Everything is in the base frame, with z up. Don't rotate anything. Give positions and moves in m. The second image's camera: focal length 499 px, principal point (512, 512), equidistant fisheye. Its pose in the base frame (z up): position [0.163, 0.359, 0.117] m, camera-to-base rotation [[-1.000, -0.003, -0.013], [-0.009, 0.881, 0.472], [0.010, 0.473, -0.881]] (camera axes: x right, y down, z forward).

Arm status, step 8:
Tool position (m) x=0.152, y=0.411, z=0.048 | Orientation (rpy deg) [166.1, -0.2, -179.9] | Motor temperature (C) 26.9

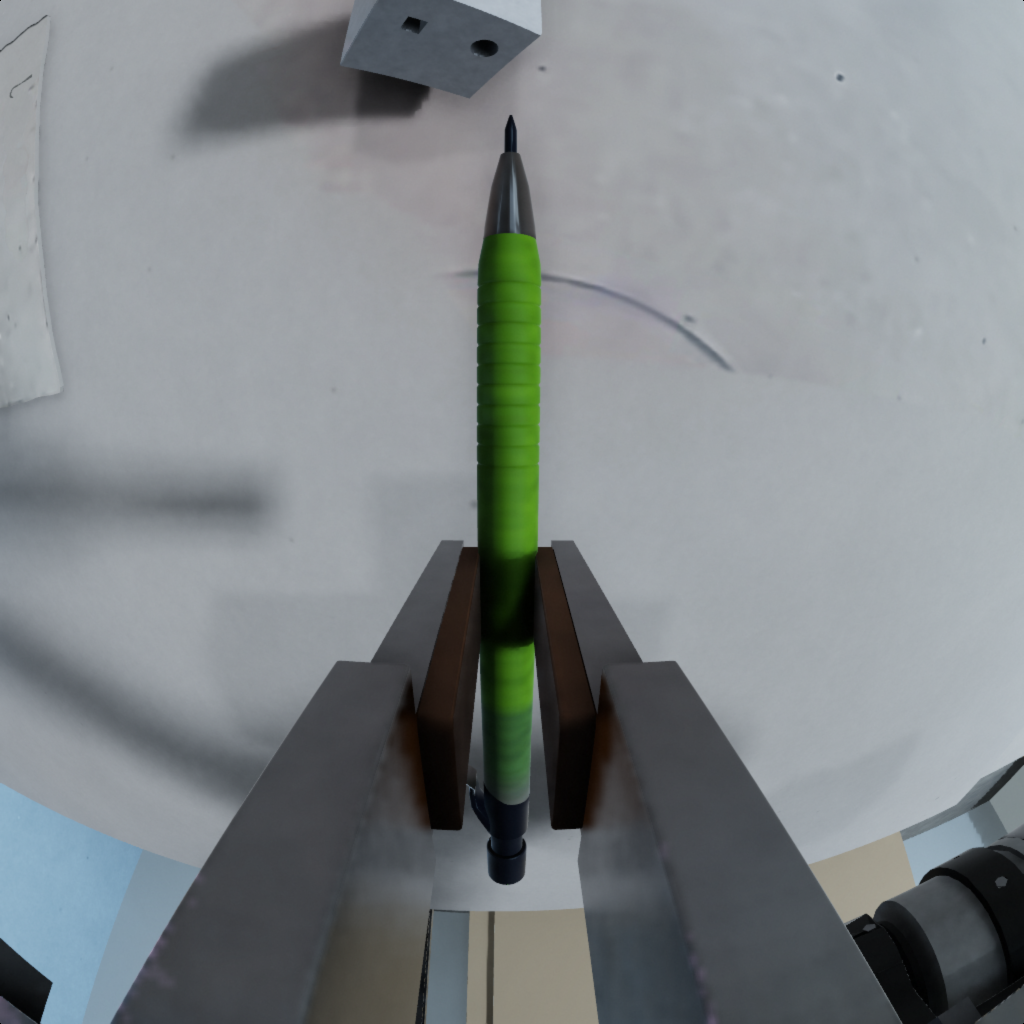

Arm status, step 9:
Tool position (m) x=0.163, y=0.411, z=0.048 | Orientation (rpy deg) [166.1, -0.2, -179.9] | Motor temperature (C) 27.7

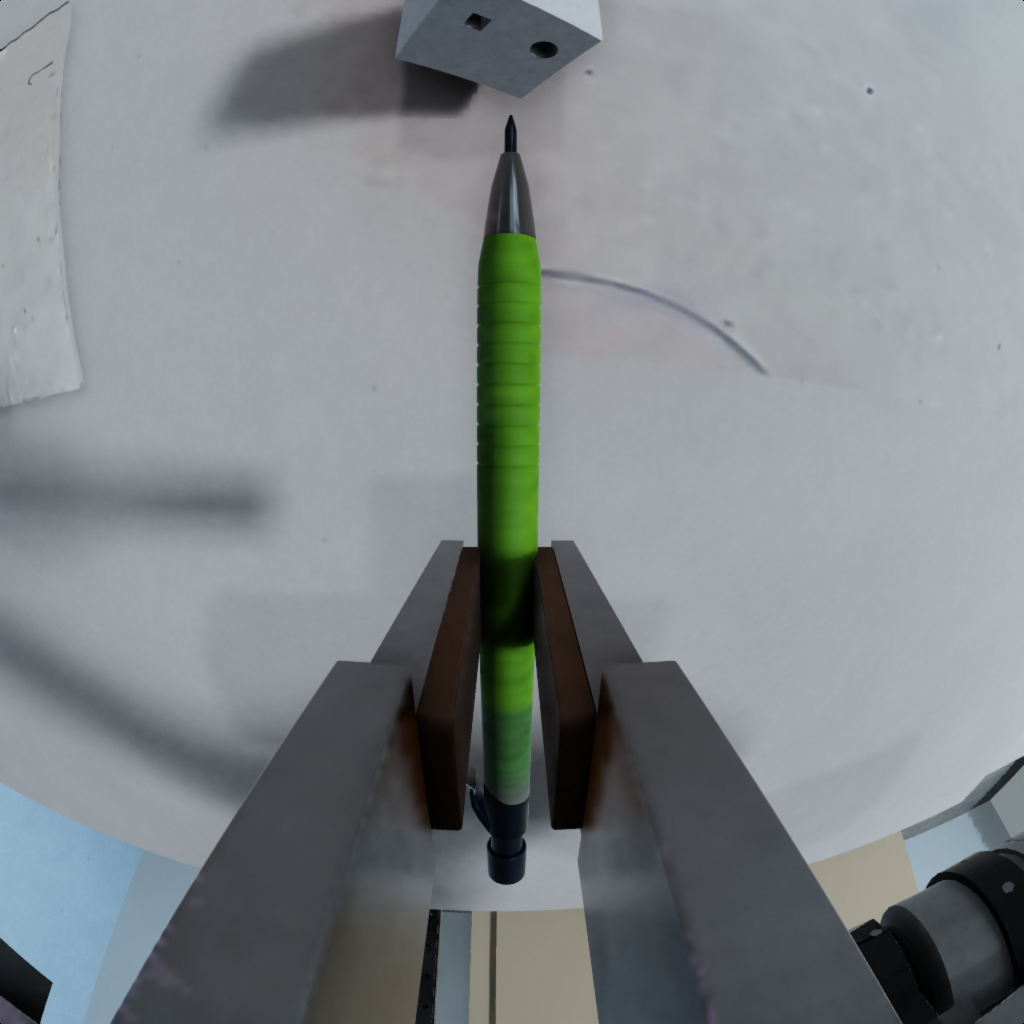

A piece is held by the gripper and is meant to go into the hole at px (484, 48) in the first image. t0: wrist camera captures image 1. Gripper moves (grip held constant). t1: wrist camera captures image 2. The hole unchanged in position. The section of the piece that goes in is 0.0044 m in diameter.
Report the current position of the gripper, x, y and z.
x=0.163, y=0.411, z=0.048

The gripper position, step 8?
x=0.152, y=0.411, z=0.048
